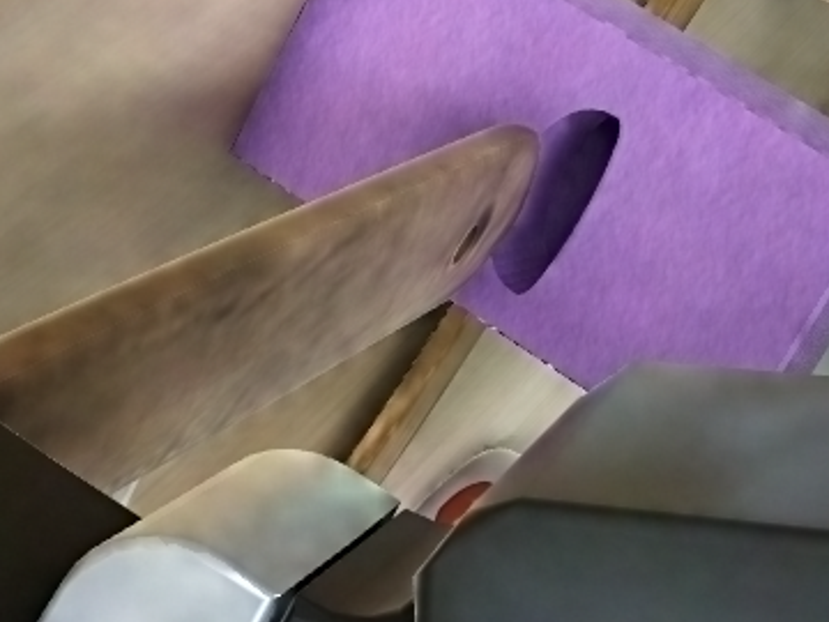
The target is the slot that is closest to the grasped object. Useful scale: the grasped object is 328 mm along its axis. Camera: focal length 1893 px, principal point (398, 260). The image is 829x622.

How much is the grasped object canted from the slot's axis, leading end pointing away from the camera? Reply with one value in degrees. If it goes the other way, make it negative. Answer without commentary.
2
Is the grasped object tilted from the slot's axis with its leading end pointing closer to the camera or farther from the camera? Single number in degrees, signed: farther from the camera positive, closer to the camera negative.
2
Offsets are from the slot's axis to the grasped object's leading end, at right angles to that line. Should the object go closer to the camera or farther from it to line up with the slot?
Closer
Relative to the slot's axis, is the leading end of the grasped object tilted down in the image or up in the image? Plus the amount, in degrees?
5° up
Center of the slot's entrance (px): (547, 195)
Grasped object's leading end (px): (488, 197)
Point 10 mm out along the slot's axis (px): (523, 199)
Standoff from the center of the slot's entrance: 2.1 mm
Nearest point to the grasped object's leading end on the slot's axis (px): (542, 196)
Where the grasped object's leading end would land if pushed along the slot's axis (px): (493, 196)
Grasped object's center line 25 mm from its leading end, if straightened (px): (421, 207)
